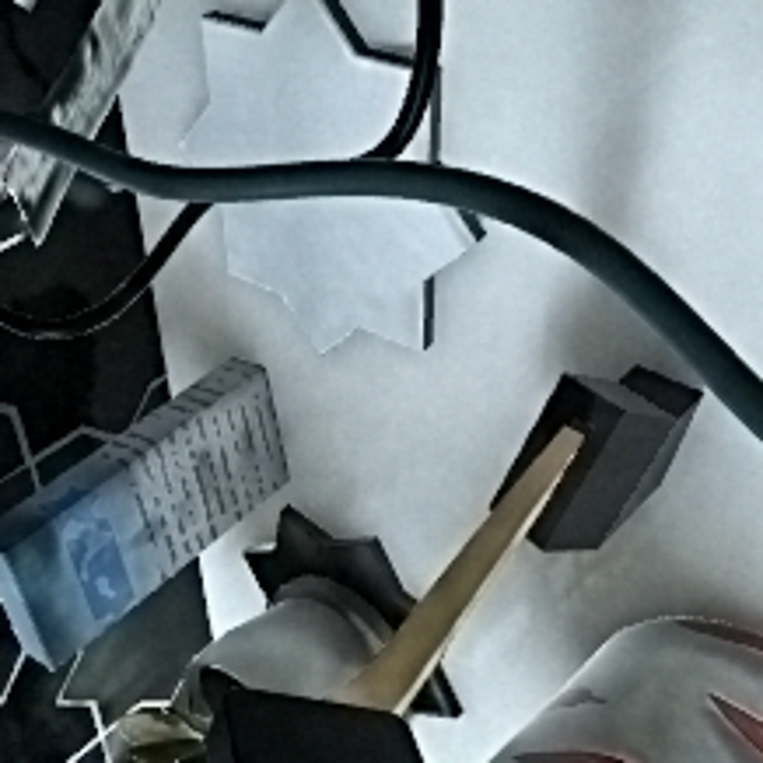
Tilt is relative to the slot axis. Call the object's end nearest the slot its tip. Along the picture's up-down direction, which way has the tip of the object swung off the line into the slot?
Upward
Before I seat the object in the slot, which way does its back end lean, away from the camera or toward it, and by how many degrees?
Toward the camera, by 23 degrees.
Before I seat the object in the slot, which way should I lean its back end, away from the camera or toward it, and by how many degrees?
Away from the camera, by 23 degrees.
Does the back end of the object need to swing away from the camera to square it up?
Yes
